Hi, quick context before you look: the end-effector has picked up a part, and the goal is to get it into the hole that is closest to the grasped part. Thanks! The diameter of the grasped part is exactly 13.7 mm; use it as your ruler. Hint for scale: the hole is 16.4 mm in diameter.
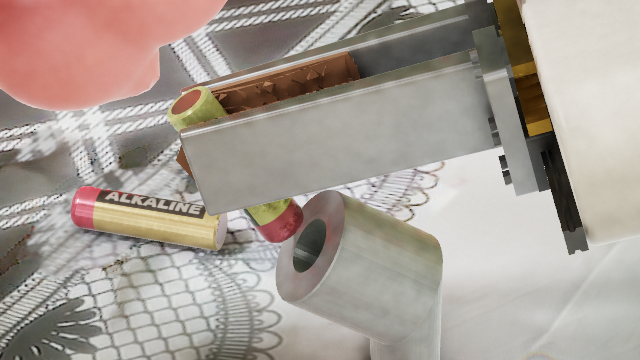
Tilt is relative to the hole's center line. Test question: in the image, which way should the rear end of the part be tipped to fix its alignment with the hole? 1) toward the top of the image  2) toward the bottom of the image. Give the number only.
2
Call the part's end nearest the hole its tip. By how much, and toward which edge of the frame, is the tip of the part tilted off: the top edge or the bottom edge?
24° toward the bottom edge
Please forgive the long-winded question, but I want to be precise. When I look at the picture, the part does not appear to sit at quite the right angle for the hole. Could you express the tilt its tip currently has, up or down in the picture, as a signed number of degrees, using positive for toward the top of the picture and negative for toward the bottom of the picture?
-24°
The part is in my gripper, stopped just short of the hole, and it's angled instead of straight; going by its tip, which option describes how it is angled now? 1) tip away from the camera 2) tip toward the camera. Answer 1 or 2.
1
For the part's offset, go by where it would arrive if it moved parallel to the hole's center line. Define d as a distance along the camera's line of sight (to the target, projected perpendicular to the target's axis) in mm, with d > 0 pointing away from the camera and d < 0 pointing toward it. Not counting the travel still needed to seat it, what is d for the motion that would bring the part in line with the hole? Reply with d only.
-1.9
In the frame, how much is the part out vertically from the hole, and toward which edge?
1.2 mm, toward the top edge
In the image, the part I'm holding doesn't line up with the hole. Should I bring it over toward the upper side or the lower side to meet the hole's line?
lower
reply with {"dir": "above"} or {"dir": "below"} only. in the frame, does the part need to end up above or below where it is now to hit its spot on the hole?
{"dir": "below"}
